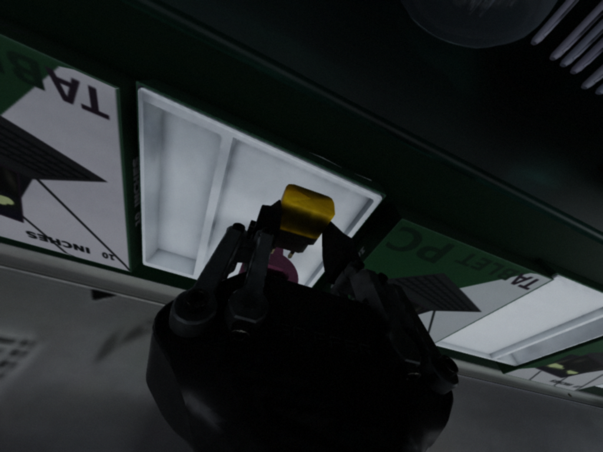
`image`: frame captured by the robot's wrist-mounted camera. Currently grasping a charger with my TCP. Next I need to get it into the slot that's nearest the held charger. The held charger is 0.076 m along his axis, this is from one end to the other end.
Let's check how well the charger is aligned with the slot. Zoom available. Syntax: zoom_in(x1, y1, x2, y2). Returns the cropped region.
zoom_in(200, 170, 340, 310)
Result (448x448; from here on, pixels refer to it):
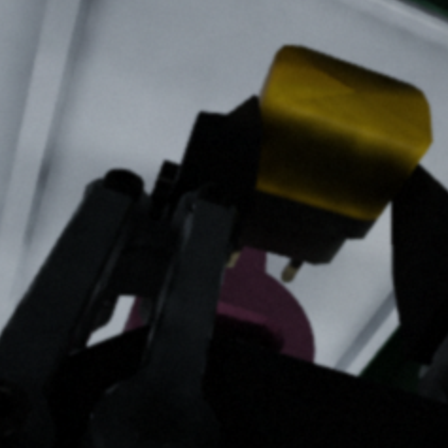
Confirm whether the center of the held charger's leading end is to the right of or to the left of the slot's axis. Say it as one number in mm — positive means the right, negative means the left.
-0.1
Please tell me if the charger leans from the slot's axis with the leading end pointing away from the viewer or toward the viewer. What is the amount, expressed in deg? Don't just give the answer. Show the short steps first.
If it were straight, the charger would be seen about 45° from end-on
It's seen about 37° from end-on
Its rear end leans 45 - 37 = 8° toward the viewer, so its leading end points away from the viewer
Final answer: Away, 8°
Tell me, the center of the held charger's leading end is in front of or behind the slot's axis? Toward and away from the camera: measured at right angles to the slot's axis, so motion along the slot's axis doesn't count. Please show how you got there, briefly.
Leading end at [256, 272], slot at [228, 326]
Gap along the axis ≈ 30.5 mm
Pushed straight in, it lands at [224, 332]
Its miss has a component of 7.1 px toward the viewer
Scale that way ≈ 2.43 px/mm
Offset = 7.1 / 2.43 = 2.9 mm
Final answer: In front
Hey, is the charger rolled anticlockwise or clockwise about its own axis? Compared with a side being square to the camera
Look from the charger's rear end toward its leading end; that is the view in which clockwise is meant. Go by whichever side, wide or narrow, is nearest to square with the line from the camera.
Anticlockwise
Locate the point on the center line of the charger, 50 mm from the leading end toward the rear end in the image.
[315, 165]
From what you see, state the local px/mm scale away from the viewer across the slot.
2.4
